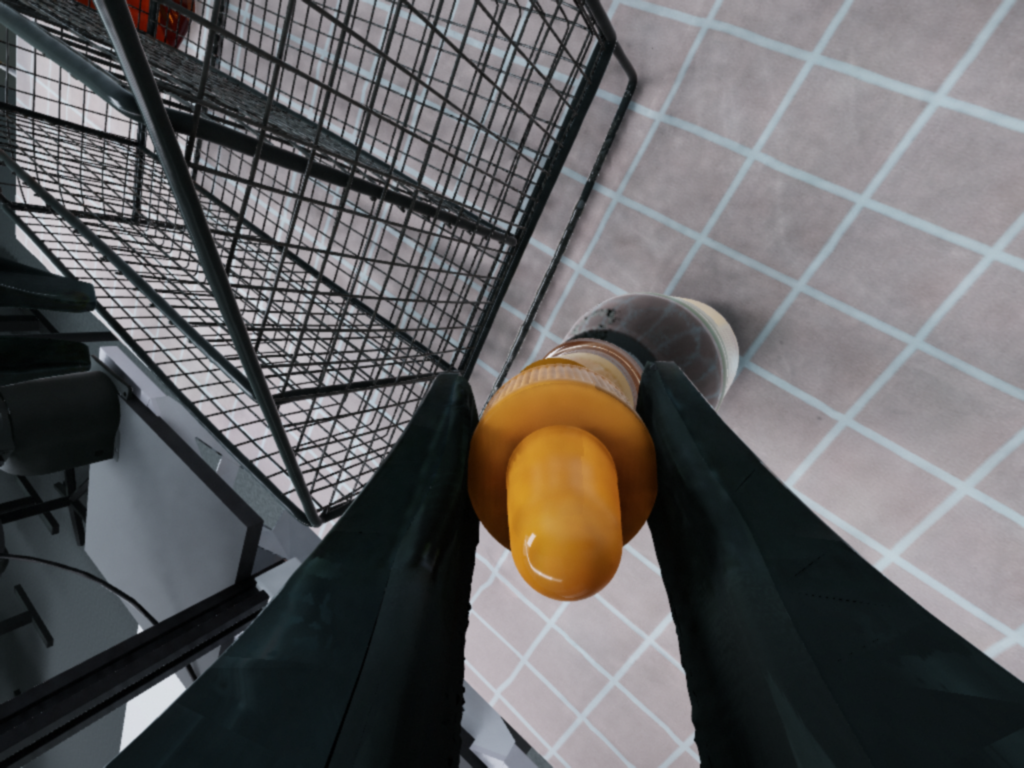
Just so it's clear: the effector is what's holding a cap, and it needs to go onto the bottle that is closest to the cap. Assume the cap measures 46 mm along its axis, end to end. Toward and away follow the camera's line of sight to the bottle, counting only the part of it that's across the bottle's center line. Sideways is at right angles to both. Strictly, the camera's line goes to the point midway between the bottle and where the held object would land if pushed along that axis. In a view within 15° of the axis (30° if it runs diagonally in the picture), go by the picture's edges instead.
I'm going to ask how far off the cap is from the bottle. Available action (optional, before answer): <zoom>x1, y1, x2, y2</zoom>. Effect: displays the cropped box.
<zoom>90, 150, 680, 740</zoom>
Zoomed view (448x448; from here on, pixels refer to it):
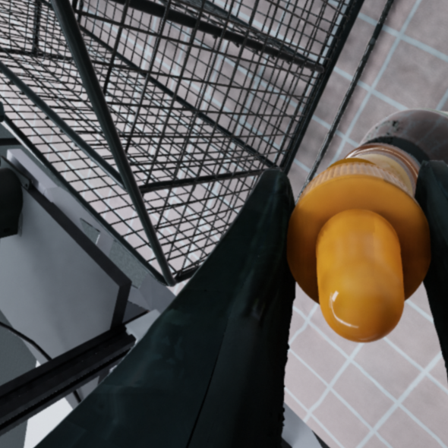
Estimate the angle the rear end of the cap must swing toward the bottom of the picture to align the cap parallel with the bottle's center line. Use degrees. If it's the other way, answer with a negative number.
-11
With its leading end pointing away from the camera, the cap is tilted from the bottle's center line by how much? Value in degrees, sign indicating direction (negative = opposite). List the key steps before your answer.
Leading end at (355, 223)
30 mm back along its center line: (358, 268)
If it were straight, that would be at (290, 265)
The difference has a component of 49.3 px nearer to the camera
At about 4.63 px/mm, that's 49.3 / 4.63 = 10.6 mm
Its rear end leans asin(10.6 / 30) = 21° that way, so its leading end points further from the camera
Answer: 21
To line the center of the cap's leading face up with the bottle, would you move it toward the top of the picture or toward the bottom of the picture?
Up
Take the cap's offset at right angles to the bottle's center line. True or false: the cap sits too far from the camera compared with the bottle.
False
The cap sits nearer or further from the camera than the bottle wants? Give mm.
Nearer, 1.6 mm.
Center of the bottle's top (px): (354, 202)
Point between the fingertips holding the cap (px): (353, 192)
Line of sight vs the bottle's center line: 26°
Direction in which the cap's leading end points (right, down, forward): [0.09, -0.12, 0.99]
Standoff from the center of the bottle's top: 8.6 mm
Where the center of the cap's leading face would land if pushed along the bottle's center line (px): (367, 215)
